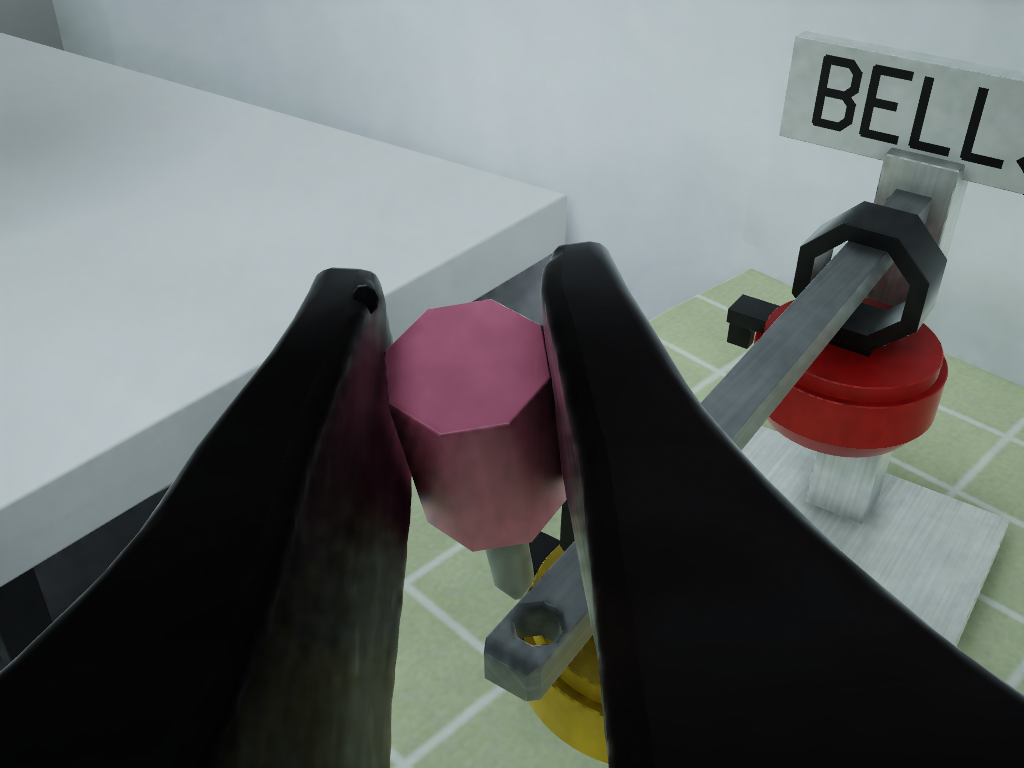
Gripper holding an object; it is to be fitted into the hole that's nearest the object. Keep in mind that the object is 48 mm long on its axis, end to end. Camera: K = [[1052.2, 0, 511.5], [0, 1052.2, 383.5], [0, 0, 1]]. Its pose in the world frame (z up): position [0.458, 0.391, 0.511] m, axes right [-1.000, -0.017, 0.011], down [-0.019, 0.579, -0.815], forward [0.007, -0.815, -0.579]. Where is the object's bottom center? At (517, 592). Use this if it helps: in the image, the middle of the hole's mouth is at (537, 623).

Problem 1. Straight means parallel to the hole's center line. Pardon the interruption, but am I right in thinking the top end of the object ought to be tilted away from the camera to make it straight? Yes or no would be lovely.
Yes

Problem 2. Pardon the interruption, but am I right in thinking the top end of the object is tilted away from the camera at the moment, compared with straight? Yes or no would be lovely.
No

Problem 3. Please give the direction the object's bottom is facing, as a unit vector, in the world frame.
[-0.11, -0.31, -0.95]

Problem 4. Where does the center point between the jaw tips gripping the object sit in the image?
(472, 326)

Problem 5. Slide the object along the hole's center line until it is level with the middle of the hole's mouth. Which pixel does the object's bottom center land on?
(516, 647)

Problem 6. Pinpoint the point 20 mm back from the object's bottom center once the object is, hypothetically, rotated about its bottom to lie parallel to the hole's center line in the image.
(520, 472)

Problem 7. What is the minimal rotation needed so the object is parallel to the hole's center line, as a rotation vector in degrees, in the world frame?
[18, -6, 0]

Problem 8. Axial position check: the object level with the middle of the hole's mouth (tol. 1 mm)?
no

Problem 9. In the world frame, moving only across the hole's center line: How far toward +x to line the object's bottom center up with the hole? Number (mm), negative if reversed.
-2.8

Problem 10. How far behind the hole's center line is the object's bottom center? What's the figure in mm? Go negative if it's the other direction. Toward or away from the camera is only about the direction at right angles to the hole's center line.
-4.3

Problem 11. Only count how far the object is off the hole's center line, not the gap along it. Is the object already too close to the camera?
Yes

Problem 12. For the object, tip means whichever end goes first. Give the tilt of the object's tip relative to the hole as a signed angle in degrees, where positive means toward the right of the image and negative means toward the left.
+6°

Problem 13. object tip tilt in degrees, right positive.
6

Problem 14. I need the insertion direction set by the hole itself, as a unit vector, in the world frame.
[0.00, 0.00, -1.00]

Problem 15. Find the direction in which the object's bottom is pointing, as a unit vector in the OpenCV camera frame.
[0.10, 0.60, 0.80]

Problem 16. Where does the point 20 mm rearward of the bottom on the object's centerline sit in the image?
(500, 514)
